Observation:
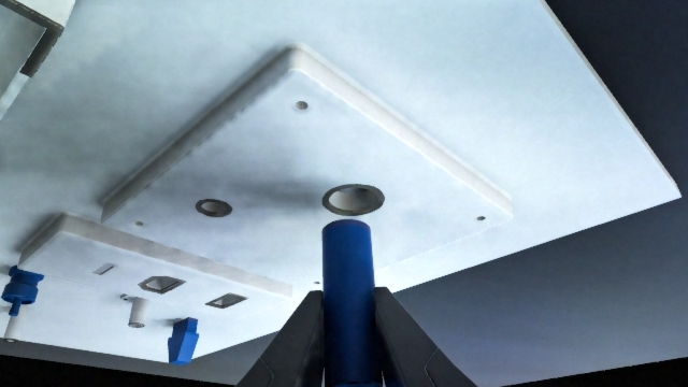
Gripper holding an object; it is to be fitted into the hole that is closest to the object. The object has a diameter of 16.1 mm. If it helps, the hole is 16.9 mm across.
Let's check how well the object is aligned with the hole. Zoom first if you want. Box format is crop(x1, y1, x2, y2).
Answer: crop(210, 107, 490, 387)
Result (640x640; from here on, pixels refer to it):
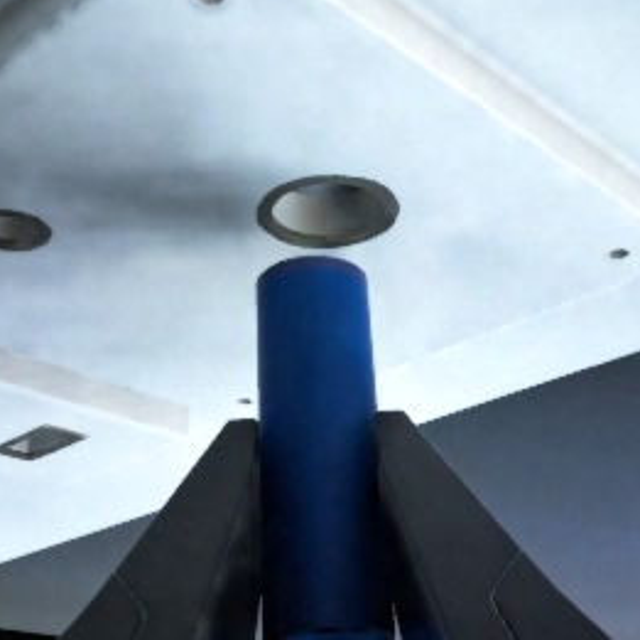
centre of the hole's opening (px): (327, 213)
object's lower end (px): (311, 280)
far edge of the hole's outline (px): (328, 240)
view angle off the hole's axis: 59.6°
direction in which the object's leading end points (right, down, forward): [-0.04, -0.84, 0.53]
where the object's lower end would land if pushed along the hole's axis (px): (309, 203)
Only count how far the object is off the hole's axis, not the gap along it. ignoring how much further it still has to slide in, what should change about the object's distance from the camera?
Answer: make it farther
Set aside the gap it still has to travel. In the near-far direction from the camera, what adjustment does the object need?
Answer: Move it farther from the camera.
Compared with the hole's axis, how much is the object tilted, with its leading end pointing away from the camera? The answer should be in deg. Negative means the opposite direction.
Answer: +1.1
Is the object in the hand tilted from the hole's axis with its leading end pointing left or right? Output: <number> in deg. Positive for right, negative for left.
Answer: -0.9
